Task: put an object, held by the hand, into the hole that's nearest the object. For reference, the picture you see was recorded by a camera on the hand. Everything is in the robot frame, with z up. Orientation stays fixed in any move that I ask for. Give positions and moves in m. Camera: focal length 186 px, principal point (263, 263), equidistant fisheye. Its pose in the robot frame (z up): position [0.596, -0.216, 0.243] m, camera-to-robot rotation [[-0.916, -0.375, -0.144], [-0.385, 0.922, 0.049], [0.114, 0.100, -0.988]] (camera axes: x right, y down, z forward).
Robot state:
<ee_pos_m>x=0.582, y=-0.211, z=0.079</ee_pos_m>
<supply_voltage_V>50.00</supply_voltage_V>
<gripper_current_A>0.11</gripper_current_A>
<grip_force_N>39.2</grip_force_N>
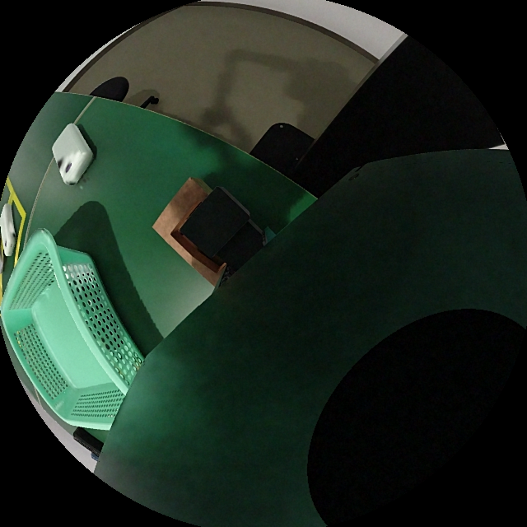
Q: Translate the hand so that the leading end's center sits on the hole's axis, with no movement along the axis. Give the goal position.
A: x=0.601, y=-0.191, z=0.073
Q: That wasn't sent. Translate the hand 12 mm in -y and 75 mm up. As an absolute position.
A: x=0.582, y=-0.223, z=0.154
